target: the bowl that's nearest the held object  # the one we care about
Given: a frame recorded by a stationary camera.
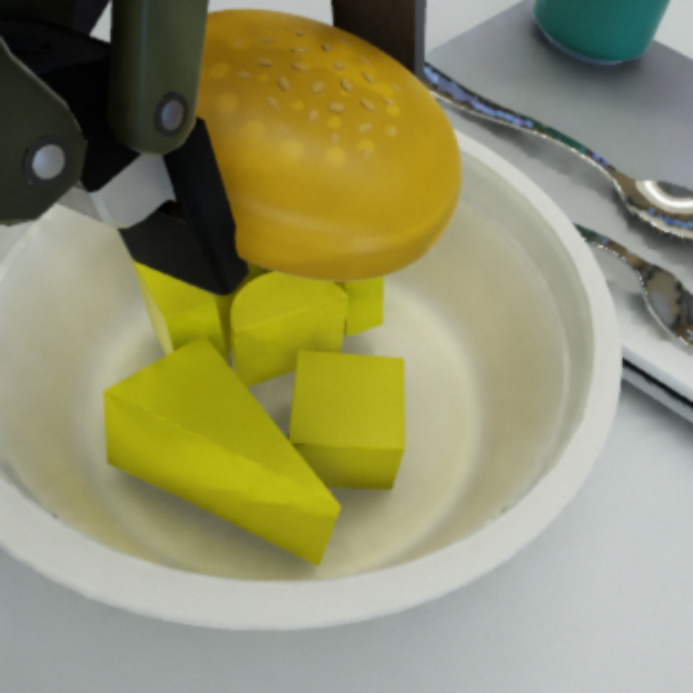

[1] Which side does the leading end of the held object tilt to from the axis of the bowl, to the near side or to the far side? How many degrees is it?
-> 3 deg to the far side
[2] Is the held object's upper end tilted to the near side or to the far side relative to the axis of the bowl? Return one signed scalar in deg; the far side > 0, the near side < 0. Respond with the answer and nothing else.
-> -3
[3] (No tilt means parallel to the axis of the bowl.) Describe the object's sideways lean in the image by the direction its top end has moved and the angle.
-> Right, 11°
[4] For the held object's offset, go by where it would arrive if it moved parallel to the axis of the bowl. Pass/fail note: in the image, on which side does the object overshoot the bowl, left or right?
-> Left
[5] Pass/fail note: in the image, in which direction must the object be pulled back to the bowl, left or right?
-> Right
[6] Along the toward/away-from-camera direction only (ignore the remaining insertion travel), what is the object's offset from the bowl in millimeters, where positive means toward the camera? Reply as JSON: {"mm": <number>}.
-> {"mm": -11.6}
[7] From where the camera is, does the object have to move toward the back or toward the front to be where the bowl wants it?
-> front
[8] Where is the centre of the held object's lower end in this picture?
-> (305, 153)
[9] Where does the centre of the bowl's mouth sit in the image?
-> (311, 275)
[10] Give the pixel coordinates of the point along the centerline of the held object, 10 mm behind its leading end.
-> (317, 116)
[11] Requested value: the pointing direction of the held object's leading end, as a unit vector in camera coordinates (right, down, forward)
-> [-0.43, 0.55, 0.72]
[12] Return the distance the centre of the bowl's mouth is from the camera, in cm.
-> 16.1 cm
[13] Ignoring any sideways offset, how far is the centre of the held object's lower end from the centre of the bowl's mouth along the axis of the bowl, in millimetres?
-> 25.6 mm
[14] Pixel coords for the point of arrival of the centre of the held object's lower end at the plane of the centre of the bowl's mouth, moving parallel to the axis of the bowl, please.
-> (301, 239)
